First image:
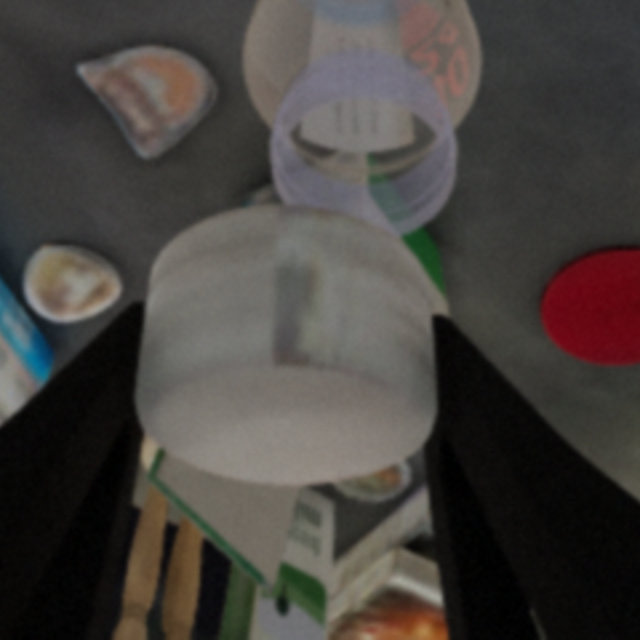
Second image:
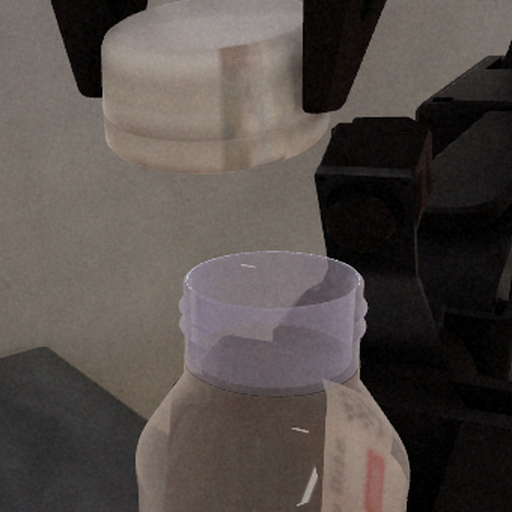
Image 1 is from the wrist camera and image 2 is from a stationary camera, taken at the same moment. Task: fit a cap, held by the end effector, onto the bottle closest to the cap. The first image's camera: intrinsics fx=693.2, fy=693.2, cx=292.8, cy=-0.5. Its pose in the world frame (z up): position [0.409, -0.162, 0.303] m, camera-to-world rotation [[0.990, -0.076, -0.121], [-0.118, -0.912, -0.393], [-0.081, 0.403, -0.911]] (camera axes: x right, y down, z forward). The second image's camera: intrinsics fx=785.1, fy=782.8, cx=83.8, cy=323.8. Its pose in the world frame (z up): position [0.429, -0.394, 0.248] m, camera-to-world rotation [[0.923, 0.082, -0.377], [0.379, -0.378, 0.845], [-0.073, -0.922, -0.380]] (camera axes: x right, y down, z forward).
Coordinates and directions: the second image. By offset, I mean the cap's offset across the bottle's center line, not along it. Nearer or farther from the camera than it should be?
farther
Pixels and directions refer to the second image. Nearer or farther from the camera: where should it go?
nearer
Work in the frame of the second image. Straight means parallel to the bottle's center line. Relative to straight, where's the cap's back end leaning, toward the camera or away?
It's leaning toward the camera.
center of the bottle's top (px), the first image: (362, 172)
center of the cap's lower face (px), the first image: (289, 285)
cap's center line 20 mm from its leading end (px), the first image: (285, 427)
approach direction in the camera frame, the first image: [0.08, -0.40, 0.91]
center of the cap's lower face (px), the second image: (214, 130)
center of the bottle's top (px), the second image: (271, 277)
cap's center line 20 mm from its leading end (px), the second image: (211, 23)
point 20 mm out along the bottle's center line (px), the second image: (273, 177)
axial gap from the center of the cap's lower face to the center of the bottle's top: 28.6 mm
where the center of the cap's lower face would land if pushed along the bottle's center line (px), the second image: (216, 271)
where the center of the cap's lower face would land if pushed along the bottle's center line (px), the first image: (302, 169)
